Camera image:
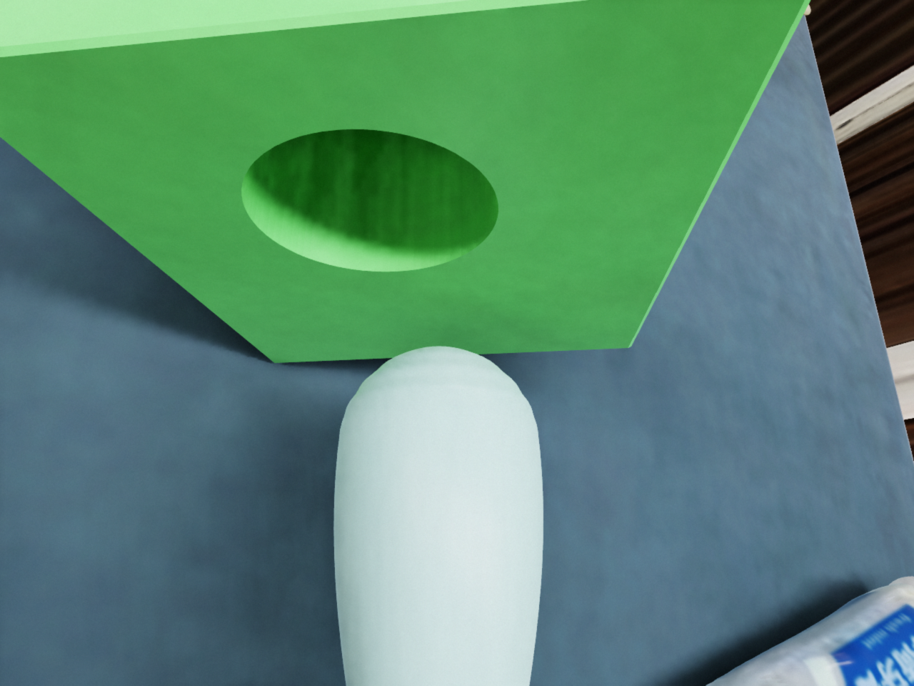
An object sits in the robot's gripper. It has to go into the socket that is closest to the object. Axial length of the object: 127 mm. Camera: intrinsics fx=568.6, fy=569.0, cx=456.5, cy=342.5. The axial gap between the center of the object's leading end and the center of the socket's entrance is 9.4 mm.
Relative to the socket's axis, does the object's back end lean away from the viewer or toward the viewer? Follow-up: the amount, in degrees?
0.6° toward
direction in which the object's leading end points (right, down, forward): [-0.01, -0.93, 0.37]
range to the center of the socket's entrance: 7.8 cm
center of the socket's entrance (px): (373, 214)
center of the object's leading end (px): (439, 350)
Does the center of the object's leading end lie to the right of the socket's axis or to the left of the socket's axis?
right
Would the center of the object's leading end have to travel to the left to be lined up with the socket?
yes
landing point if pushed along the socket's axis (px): (439, 301)
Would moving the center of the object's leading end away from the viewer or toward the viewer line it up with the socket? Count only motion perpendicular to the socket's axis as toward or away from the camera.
toward
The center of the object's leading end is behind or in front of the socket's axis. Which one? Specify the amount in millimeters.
26.3 mm behind
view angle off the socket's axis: 56.3°
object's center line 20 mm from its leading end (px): (438, 468)
